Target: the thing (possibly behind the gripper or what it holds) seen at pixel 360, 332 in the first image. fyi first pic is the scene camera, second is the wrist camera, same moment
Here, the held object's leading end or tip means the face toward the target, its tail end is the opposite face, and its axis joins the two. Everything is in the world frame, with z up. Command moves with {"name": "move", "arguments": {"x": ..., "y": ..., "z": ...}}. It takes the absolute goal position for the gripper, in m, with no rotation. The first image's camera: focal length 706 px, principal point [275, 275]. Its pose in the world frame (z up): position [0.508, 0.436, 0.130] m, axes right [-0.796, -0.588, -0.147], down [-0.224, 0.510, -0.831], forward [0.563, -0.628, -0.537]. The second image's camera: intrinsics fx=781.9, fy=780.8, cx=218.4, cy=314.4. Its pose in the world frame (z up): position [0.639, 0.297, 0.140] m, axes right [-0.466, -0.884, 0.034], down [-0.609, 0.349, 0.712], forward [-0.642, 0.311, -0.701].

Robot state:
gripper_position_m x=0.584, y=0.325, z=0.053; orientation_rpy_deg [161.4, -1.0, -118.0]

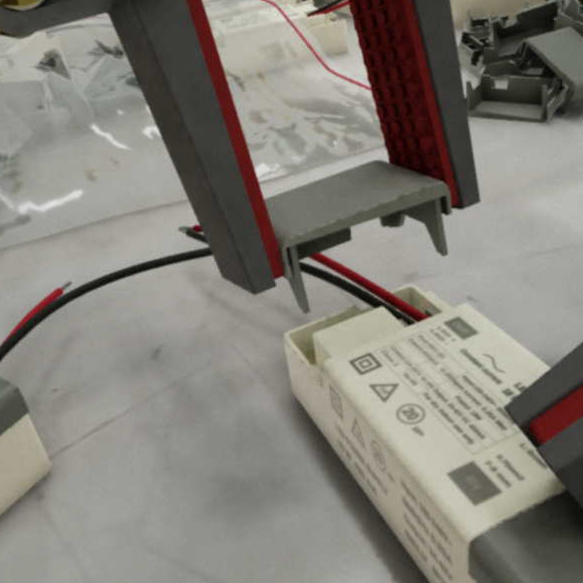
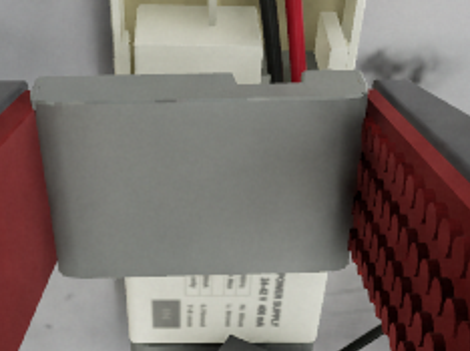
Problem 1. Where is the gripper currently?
x=0.584, y=0.325, z=0.053
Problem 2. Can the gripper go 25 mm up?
{"name": "move", "arguments": {"x": 0.584, "y": 0.325, "z": 0.078}}
